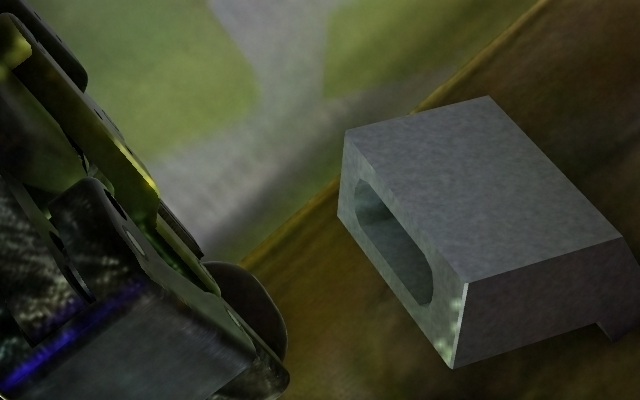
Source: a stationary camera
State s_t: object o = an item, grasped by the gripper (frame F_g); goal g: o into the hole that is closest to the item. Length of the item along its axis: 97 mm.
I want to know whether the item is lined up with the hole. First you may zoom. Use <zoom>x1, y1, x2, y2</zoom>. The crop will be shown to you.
<zoom>210, 70, 540, 400</zoom>
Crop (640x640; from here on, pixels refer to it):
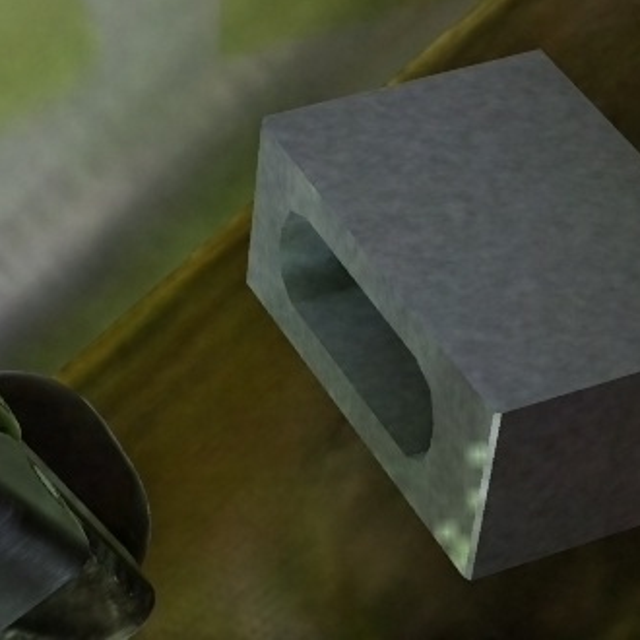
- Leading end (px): (122, 453)
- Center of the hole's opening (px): (353, 332)
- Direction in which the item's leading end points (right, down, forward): [0.89, -0.39, 0.24]

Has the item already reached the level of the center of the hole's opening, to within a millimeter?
No
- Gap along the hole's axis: 0.031 m
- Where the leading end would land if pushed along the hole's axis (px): (357, 384)

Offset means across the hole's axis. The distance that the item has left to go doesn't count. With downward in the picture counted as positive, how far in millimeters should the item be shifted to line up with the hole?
-6 mm

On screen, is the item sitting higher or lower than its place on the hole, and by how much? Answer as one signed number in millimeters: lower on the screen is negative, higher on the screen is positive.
-6 mm

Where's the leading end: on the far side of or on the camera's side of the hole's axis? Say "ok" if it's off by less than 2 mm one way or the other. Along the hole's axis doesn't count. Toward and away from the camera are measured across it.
Far side

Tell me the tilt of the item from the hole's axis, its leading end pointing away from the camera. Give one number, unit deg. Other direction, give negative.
-8

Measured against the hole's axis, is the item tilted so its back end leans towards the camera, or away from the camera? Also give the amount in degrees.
8° away
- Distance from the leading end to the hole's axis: 0.007 m
